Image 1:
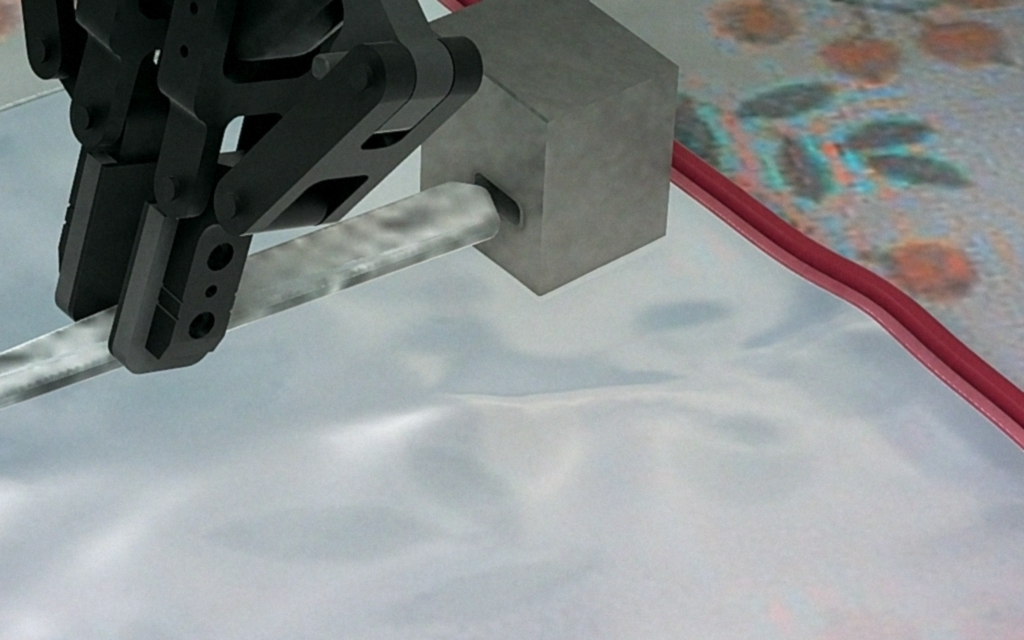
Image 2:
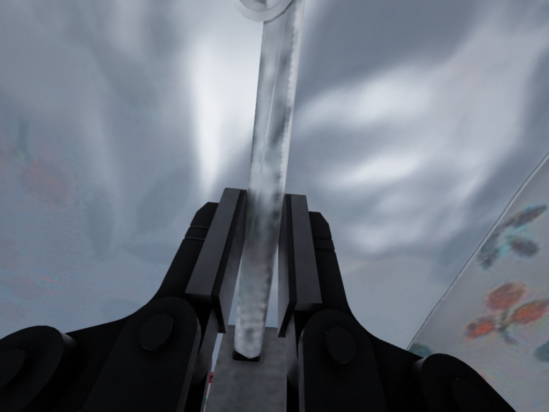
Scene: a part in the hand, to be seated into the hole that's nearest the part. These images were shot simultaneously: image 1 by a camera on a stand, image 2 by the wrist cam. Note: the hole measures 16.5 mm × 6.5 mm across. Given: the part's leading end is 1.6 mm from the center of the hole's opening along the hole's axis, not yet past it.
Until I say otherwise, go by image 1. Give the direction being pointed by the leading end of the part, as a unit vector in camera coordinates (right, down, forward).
[0.78, -0.31, 0.54]
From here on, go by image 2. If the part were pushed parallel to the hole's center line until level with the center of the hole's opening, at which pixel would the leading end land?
(247, 355)
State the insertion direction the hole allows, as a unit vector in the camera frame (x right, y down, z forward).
[-0.13, 0.91, 0.40]
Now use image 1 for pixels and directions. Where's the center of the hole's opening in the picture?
(497, 199)
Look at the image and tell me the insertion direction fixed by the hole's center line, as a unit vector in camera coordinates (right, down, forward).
[0.79, -0.36, 0.49]
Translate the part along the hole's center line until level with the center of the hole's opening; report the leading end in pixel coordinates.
(496, 198)
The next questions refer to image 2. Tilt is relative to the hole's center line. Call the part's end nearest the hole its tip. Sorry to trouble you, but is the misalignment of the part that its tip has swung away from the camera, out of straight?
Yes
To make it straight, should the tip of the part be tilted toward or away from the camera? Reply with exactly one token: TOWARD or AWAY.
TOWARD
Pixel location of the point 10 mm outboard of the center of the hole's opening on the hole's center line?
(248, 344)
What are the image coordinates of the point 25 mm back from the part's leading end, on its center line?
(250, 327)
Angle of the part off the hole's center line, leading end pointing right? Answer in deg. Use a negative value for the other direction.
0
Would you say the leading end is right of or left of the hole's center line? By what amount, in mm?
0 mm
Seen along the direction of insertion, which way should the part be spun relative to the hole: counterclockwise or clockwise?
It should be spun counterclockwise.
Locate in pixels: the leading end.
(247, 353)
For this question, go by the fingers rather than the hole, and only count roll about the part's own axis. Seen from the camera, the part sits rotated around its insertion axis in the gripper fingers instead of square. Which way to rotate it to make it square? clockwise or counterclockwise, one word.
counterclockwise
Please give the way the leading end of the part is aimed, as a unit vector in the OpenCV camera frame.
[-0.12, 0.88, 0.47]
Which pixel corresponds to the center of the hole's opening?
(246, 355)
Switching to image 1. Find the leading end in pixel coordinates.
(490, 200)
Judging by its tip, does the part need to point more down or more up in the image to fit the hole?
up
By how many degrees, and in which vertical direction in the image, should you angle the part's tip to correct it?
3° up
